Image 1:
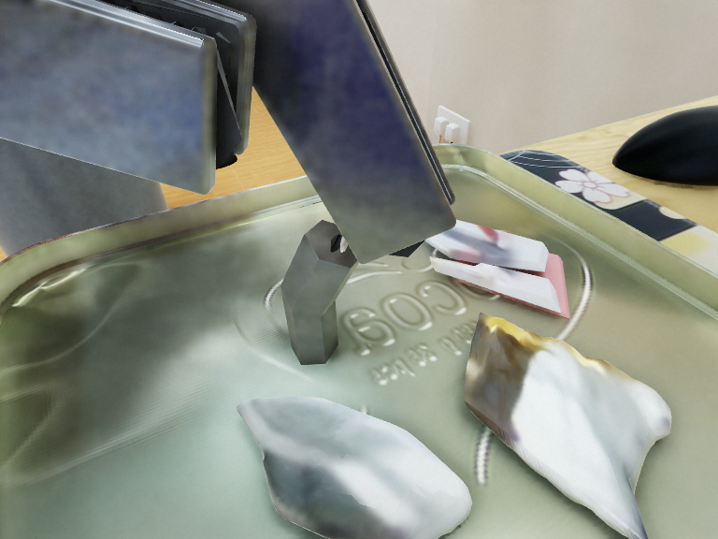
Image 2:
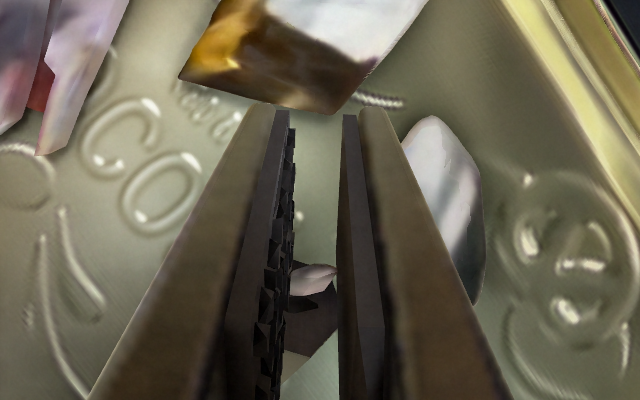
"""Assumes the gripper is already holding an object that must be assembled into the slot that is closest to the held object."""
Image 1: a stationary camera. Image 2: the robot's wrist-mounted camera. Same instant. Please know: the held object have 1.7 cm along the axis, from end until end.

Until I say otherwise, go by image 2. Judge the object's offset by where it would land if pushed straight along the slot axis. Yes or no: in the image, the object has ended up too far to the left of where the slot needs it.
No

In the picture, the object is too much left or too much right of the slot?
Too much right

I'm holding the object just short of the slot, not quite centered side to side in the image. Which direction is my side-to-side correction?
Leftward.

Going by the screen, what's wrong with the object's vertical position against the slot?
It's high

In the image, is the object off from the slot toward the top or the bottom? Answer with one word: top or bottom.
top

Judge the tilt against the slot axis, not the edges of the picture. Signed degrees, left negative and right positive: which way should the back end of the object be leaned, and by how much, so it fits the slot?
+6°

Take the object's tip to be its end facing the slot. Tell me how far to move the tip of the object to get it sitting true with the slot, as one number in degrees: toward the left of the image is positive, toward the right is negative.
6°

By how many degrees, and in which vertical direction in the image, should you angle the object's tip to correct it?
8° down

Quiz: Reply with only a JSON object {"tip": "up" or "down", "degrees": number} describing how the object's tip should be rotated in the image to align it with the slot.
{"tip": "down", "degrees": 8}
